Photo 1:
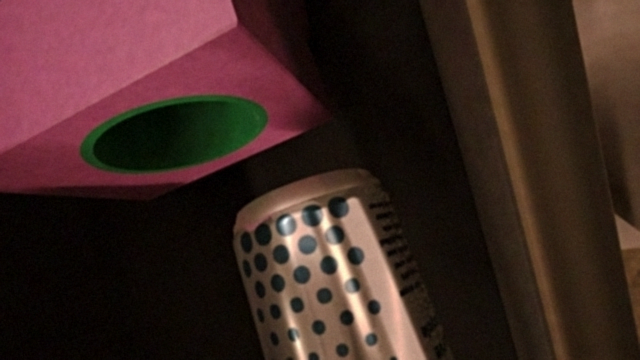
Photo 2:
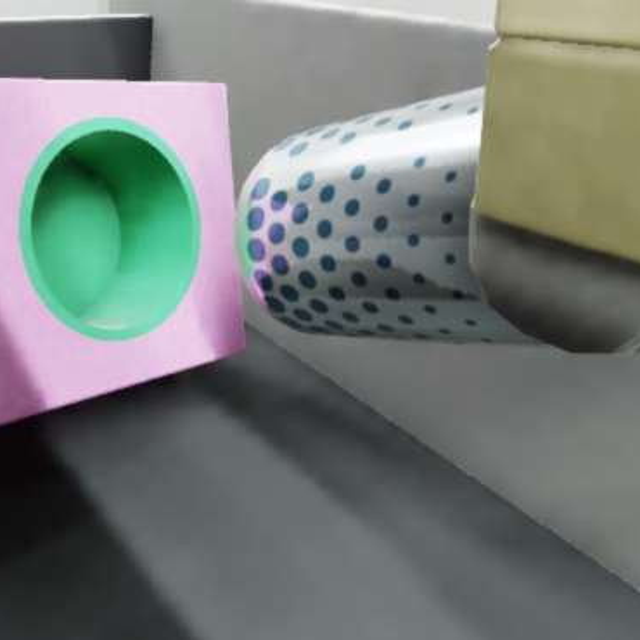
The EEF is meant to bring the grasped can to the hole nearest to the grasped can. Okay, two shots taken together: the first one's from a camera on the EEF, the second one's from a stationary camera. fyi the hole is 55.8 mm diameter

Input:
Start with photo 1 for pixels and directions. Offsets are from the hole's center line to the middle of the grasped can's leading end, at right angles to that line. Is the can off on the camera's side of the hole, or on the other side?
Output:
the camera's side
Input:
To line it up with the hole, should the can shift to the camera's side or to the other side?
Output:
the other side
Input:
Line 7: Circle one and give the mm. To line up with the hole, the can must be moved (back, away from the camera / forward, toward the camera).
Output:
Back, away from the camera, 8.7 mm
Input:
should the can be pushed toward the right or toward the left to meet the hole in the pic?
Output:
toward the left
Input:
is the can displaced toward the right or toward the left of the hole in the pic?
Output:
toward the right
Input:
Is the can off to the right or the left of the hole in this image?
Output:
The right
